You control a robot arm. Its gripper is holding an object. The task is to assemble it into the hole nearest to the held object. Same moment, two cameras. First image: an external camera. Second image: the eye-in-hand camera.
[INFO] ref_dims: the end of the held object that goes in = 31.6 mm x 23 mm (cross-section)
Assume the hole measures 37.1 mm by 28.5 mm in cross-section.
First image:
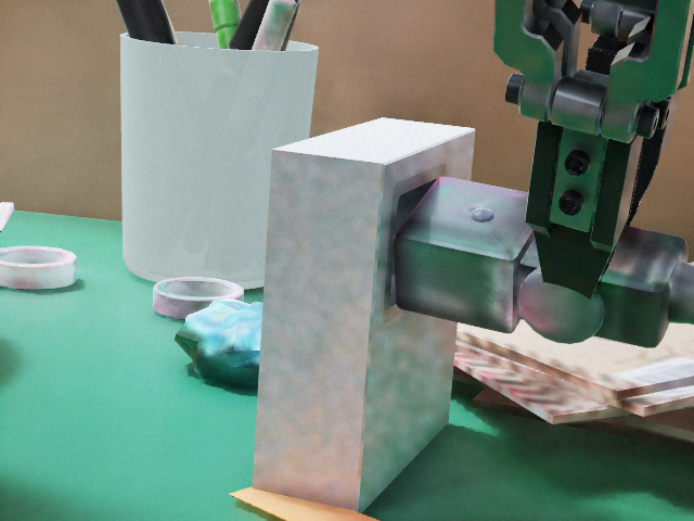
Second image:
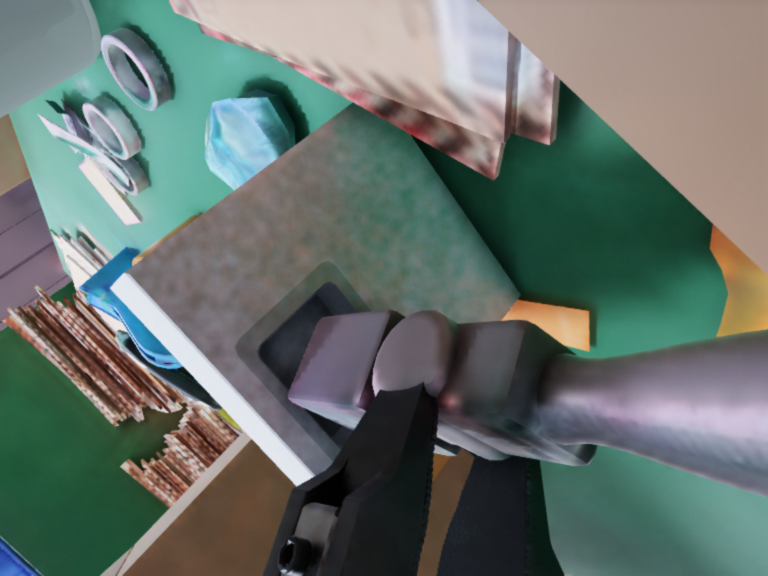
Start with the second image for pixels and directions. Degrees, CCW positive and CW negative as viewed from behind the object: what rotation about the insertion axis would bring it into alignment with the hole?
-22°
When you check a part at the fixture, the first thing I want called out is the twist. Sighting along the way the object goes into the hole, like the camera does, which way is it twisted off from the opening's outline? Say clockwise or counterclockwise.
counterclockwise
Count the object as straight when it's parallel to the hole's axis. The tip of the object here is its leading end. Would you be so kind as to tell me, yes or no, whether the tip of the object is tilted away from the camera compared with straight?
No
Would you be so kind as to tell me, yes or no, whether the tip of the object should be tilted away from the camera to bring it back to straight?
Yes
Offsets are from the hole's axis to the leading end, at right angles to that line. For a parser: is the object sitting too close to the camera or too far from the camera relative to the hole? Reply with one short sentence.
It is too far from the camera.
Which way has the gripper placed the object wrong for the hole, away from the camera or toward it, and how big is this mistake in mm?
Away from the camera, 2.6 mm.
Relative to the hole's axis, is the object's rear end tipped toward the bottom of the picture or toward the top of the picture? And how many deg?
Down, 1°
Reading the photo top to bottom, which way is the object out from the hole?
Toward the bottom
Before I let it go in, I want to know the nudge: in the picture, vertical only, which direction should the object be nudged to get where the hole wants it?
Up
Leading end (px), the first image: [416, 240]
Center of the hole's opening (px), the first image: [416, 239]
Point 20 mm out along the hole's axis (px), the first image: [490, 250]
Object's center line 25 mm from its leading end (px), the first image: [508, 260]
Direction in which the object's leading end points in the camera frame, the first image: [-0.91, -0.20, 0.37]
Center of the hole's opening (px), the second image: [337, 365]
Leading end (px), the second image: [348, 380]
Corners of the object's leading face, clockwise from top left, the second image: [317, 315], [404, 364], [378, 441], [283, 398]
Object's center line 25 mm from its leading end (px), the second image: [408, 383]
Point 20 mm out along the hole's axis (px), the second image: [377, 365]
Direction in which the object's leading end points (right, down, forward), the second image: [-0.60, 0.10, 0.80]
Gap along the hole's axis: 0.0013 m
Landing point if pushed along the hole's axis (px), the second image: [346, 380]
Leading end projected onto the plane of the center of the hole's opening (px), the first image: [411, 239]
